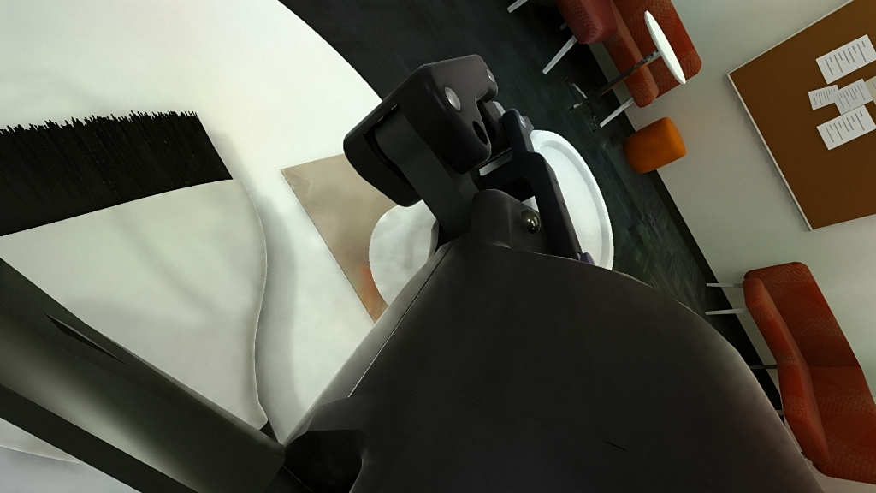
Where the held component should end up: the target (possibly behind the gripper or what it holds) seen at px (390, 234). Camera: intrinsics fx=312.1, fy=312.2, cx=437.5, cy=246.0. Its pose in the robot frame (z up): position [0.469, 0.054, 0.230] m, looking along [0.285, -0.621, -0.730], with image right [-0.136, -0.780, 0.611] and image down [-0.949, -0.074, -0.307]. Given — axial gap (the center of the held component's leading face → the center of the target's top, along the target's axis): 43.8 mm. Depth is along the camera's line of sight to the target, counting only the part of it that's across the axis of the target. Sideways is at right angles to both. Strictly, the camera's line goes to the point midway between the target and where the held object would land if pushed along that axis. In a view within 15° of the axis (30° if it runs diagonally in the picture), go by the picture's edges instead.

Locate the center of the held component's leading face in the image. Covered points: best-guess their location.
[422, 262]
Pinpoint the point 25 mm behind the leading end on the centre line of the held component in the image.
[444, 254]
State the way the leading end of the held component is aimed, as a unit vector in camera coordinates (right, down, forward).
[-0.63, 0.26, 0.73]
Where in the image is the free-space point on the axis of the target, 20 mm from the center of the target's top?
[402, 227]
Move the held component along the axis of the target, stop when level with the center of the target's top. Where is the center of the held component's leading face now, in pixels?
[393, 275]
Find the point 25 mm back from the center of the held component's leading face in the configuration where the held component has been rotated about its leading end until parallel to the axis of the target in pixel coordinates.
[443, 252]
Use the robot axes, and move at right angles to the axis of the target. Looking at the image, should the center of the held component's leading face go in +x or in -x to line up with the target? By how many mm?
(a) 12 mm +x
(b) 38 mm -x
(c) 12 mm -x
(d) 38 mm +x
d
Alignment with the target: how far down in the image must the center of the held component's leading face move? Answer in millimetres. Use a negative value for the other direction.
-33
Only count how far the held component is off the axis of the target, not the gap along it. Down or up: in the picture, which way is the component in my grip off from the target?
down
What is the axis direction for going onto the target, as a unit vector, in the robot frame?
[0.00, 0.00, -1.00]
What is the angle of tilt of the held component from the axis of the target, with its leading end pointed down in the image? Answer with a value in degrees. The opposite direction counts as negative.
-3
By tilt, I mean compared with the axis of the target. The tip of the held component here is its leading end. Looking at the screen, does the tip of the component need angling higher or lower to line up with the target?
Lower
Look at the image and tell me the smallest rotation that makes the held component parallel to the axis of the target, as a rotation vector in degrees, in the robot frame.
[-1, 3, 0]
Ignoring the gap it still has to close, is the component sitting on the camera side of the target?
Yes
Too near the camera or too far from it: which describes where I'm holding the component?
Too near the camera.
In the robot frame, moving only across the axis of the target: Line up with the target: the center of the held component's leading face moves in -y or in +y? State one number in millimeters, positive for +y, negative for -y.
-1
